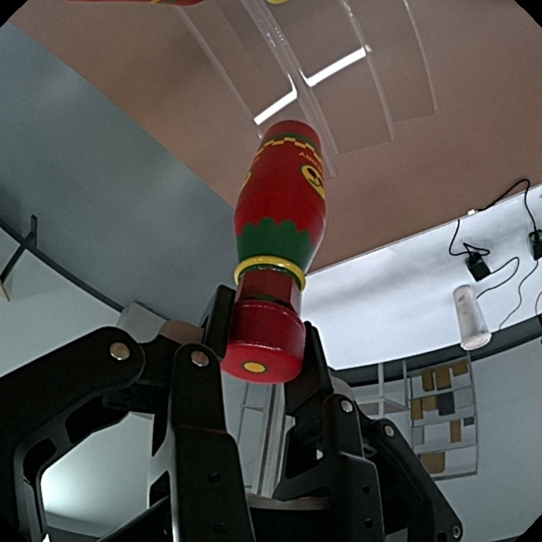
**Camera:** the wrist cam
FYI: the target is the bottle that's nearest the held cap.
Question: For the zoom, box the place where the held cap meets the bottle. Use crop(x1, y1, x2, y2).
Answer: crop(190, 240, 330, 380)
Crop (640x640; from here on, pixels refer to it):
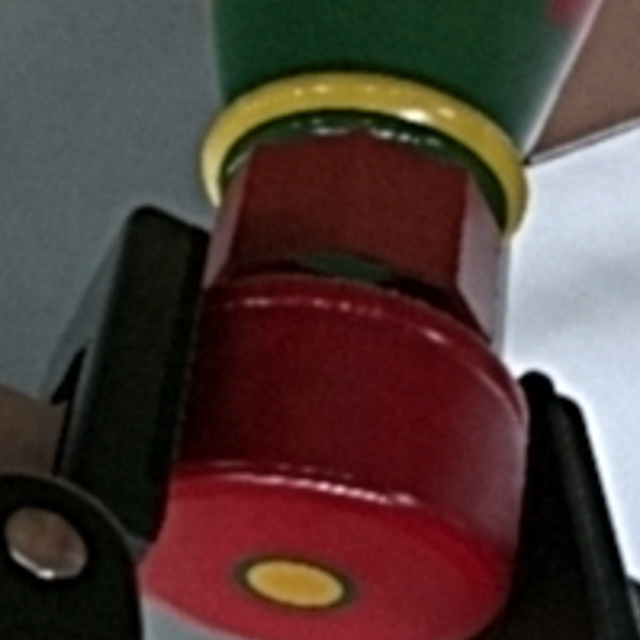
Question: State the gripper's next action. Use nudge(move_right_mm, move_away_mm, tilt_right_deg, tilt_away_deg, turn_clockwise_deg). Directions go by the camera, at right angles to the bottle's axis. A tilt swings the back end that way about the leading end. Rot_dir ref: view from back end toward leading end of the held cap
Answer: nudge(0.1, 6.9, 1, 9, 0)
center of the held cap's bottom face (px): (329, 398)
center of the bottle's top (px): (342, 327)
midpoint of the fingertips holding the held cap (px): (324, 377)
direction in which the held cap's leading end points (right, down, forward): [0.13, -0.67, 0.73]
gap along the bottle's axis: 11.2 mm
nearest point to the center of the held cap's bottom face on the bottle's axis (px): (326, 428)
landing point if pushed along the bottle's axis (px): (346, 293)
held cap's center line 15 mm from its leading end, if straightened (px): (304, 554)
